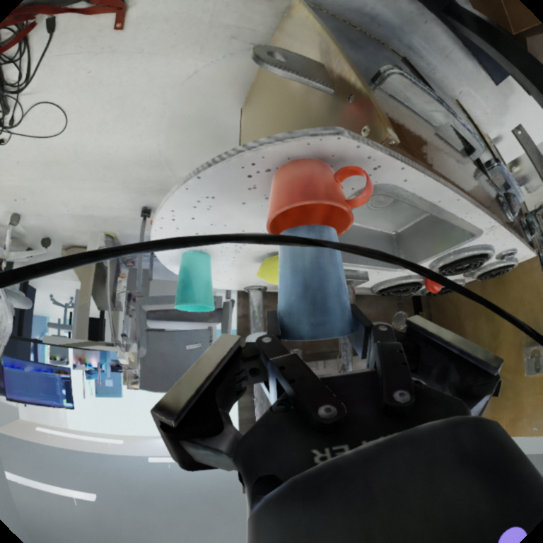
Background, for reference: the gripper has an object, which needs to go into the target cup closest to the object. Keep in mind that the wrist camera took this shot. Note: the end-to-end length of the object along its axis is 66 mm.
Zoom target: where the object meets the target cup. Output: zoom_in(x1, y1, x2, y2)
zoom_in(200, 190, 430, 420)
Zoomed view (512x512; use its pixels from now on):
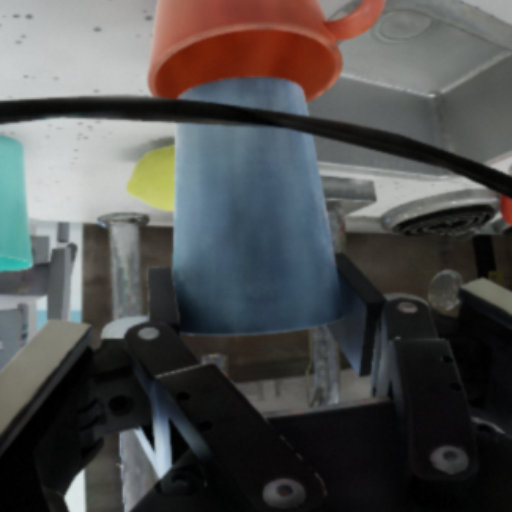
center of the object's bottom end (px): (239, 95)
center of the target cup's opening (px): (246, 79)
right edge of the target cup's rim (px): (335, 70)
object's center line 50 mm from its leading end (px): (254, 267)
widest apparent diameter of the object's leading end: 129 px
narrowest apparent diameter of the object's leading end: 37 px
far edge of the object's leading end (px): (241, 112)
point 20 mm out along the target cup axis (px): (253, 142)
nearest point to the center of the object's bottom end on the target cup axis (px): (248, 94)
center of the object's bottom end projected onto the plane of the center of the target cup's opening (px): (237, 81)
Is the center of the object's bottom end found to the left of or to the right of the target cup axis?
left
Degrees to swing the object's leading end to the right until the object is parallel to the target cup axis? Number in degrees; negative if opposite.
-1
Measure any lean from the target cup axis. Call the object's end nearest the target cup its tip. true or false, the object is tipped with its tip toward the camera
true
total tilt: 10 degrees
